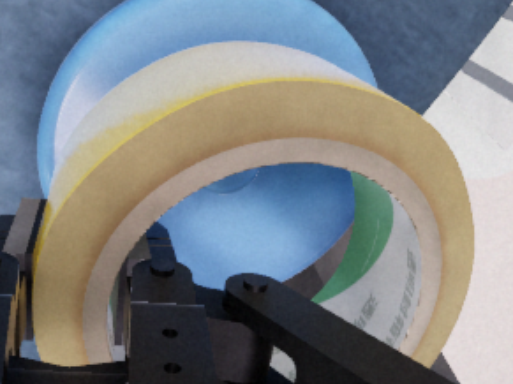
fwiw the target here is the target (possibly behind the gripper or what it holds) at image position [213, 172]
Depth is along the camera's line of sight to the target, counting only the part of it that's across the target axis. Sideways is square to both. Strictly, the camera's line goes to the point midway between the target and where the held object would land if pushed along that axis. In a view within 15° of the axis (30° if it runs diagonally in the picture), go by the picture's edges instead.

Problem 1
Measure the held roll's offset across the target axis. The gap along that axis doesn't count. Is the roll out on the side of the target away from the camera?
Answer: Yes
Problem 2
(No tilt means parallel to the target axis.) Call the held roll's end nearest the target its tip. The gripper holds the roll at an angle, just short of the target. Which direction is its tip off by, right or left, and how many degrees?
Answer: Left, 2.6 degrees
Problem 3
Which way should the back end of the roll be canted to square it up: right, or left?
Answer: It should be canted left.
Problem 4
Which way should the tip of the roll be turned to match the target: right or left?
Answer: Right
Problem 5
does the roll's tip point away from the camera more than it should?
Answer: yes
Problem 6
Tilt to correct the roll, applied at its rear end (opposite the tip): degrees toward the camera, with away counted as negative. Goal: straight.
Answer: -3.1°
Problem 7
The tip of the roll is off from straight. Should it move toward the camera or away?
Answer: toward
